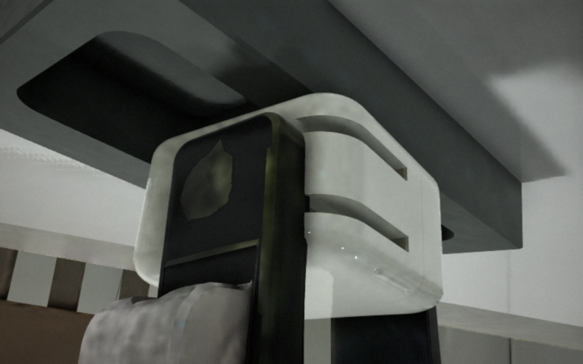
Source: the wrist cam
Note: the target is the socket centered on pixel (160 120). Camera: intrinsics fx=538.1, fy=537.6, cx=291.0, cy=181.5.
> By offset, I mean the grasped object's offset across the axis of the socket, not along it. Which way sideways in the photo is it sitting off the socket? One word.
right

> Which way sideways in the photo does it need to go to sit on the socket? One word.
left

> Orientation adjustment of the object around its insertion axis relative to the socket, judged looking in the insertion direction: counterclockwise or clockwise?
counterclockwise

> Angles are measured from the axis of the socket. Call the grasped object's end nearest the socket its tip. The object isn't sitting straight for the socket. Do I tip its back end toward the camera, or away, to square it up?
Away

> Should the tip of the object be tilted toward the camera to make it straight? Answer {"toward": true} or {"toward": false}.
{"toward": true}

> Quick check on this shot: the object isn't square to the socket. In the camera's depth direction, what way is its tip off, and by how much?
Away from the camera, 3°

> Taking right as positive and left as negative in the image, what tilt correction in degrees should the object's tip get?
4°
